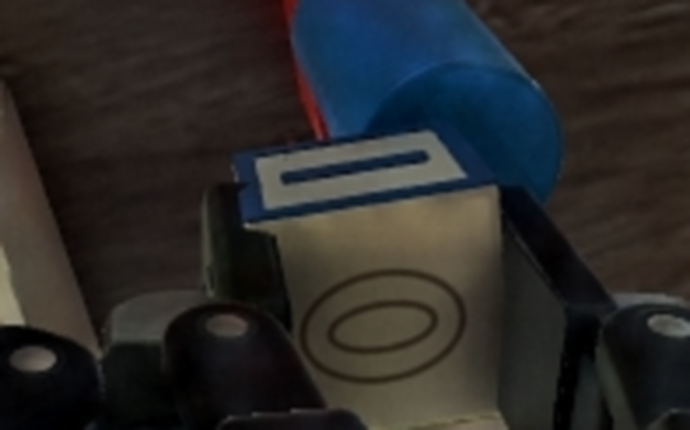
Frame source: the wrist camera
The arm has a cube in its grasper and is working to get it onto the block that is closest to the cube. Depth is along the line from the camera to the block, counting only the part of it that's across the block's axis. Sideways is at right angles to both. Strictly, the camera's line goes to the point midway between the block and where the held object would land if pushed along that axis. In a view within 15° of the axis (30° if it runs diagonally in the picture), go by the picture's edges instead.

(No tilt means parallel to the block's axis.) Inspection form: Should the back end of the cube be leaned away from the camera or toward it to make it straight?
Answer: The back end should be leaned 7° away from the camera.
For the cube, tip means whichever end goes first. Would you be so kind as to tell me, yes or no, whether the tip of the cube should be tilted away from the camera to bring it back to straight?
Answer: No
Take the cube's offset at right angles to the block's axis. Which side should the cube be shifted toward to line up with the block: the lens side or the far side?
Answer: the lens side
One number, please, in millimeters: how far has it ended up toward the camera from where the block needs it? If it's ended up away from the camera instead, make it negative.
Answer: -0.9 mm
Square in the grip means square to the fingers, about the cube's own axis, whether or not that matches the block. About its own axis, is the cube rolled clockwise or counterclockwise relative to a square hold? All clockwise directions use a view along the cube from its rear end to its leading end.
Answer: counterclockwise
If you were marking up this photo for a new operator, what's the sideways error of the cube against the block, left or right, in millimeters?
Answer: Left, 18.1 mm
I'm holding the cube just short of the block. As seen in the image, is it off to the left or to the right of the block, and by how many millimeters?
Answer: To the left, 18.1 mm
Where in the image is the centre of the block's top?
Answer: (460,164)
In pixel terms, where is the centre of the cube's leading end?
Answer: (350,241)
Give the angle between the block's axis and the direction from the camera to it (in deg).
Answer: 29
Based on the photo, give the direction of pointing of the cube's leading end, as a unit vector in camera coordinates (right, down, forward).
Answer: [-0.02, -0.30, 0.95]
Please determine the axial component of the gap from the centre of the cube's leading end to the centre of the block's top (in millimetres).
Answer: 4.4
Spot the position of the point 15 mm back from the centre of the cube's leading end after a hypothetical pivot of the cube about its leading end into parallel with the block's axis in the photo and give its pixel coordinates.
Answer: (372,295)
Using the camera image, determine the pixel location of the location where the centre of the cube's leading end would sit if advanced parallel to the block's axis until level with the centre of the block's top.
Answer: (344,226)
